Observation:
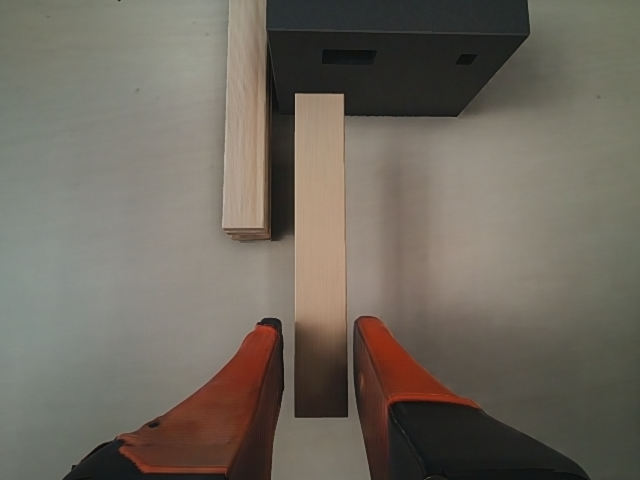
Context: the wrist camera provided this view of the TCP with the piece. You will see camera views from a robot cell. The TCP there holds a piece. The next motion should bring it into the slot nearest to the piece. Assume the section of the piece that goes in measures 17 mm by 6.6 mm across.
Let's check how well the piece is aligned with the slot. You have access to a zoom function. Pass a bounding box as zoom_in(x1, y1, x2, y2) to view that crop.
zoom_in(180, 0, 480, 300)
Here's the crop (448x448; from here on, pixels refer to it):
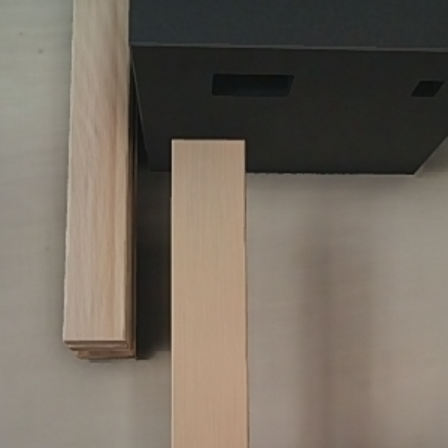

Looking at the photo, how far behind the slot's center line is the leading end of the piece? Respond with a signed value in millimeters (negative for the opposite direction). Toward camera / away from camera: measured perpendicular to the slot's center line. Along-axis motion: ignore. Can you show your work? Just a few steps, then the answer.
Leading end at [208, 145], slot at [251, 85]
Gap along the axis ≈ 15.2 mm
Pushed straight in, it lands at [207, 85]
Its miss has a component of 1.6 px toward the viewer
Scale that way ≈ 2.6 px/mm
Offset = 1.6 / 2.6 = 0.6 mm
Answer: -0.6

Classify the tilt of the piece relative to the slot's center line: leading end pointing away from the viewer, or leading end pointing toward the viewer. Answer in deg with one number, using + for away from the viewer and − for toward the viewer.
-1

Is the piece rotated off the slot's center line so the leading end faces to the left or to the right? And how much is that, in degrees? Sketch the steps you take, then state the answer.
Leading end at [208, 145]
50 mm back along its center line: [209, 355]
If it were straight, that would be at [209, 355]
The difference has a component of 0.5 px to the left
At about 4.43 px/mm, that's 0.5 / 4.43 = 0.1 mm
Its back end leans asin(0.1 / 50) = 0° that way
Answer: 0 degrees

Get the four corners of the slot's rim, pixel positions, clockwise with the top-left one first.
[213, 73], [294, 75], [288, 97], [211, 95]

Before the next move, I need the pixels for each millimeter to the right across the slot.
4.2

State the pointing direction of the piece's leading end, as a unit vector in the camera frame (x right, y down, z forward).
[0.00, -0.99, 0.11]

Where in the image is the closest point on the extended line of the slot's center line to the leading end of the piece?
[252, 145]

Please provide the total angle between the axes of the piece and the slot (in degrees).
1 degree
